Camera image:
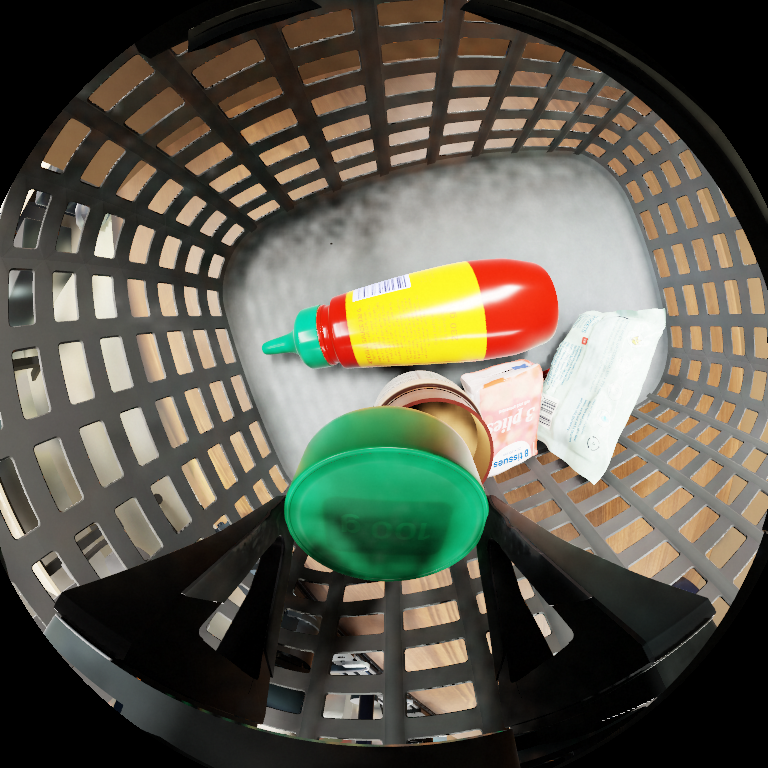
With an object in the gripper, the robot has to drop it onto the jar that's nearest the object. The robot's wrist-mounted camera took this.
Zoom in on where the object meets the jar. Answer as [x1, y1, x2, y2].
[120, 260, 500, 640]
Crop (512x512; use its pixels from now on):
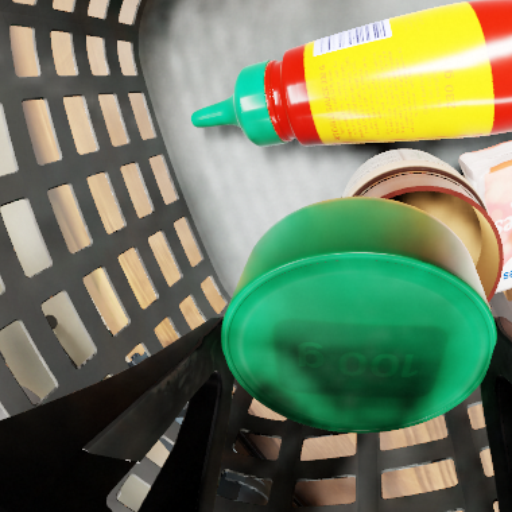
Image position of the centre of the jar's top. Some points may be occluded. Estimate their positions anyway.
(421, 269)
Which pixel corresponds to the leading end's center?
(359, 302)
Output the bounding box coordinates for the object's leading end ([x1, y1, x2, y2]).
[243, 196, 476, 375]
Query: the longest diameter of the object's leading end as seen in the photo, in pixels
233
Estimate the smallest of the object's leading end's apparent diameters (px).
178
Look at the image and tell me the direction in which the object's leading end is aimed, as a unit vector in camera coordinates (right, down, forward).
[0.02, -0.36, 0.93]
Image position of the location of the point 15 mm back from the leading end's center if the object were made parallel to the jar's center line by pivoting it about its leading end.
(358, 330)
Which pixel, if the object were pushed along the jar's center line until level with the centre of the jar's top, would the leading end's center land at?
(361, 268)
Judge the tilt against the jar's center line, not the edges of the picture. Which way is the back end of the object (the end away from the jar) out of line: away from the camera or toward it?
Away from the camera
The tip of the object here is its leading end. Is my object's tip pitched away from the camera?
No.
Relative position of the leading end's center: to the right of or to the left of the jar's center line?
Left
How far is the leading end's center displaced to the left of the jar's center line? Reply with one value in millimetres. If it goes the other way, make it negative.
+20.3
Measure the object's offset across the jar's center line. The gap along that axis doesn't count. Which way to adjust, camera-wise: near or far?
Far.
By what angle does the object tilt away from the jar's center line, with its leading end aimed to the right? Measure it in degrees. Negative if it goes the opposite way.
+1
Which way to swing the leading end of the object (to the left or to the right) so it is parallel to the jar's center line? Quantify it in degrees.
1° left
